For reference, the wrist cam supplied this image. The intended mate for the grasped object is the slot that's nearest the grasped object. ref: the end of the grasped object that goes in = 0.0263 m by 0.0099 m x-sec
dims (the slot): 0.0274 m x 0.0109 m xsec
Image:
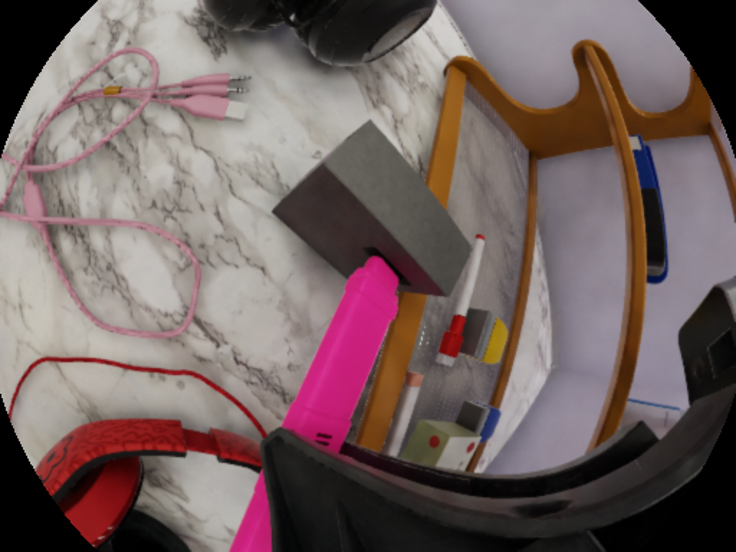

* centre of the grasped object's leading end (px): [385, 267]
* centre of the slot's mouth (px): [387, 267]
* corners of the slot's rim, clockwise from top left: [361, 247], [374, 246], [413, 286], [398, 284]
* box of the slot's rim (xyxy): [361, 246, 413, 286]
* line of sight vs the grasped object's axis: 62 degrees
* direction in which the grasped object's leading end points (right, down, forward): [0.37, -0.83, 0.41]
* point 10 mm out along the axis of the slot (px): [376, 285]
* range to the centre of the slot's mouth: 12.0 cm
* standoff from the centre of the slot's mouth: 1.7 mm
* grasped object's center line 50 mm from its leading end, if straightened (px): [320, 365]
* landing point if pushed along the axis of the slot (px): [387, 264]

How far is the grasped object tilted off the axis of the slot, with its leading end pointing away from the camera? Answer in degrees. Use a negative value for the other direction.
+7

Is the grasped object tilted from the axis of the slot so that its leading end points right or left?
left

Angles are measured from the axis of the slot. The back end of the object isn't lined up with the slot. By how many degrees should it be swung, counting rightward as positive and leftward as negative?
-9°

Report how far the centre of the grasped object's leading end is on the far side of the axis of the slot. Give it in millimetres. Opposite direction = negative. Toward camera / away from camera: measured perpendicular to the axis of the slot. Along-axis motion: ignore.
-3.1

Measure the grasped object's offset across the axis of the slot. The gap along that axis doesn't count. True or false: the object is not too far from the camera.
True

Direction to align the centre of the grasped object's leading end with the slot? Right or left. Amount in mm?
right, 0.8 mm

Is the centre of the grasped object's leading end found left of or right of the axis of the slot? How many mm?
left, 0.8 mm

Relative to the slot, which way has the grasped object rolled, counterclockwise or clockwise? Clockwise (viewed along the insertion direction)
clockwise

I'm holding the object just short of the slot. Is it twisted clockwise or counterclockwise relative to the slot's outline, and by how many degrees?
Clockwise, 13 degrees.
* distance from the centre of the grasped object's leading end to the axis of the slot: 3.2 mm
